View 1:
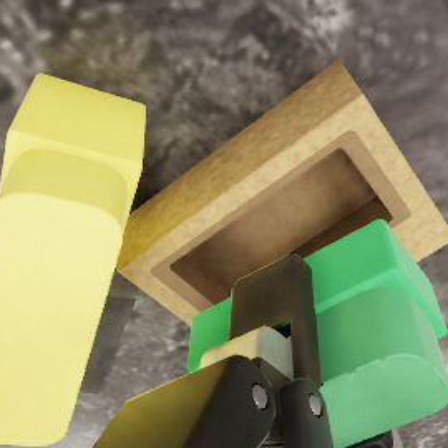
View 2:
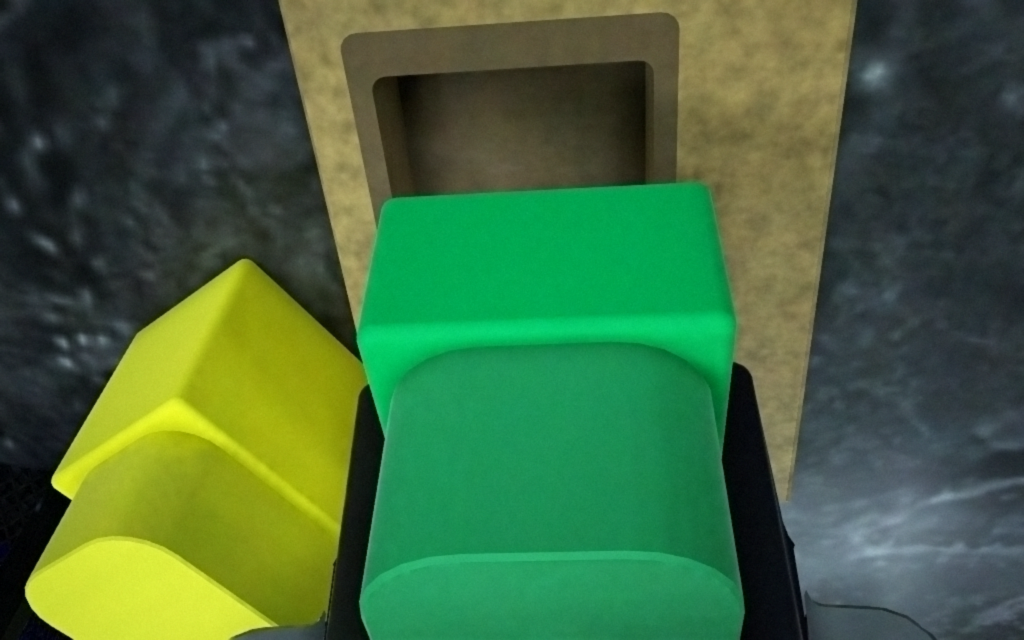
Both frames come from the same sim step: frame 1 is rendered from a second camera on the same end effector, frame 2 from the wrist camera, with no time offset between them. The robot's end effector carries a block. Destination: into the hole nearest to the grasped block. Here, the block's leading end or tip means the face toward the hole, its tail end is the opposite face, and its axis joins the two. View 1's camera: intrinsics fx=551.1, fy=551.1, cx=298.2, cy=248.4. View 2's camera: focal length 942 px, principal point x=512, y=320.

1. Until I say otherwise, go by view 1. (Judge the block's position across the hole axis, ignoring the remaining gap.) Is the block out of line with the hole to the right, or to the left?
right
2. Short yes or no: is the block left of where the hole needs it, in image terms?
No
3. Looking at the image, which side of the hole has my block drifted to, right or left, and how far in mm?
Right, 3.3 mm
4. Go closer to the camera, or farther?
Closer.
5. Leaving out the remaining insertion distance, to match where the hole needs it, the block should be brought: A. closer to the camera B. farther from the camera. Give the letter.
A
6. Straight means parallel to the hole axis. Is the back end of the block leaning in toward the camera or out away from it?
away
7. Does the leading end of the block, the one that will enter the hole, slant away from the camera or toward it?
toward
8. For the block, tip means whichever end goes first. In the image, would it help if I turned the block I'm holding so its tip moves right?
No
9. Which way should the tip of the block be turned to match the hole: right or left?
Left
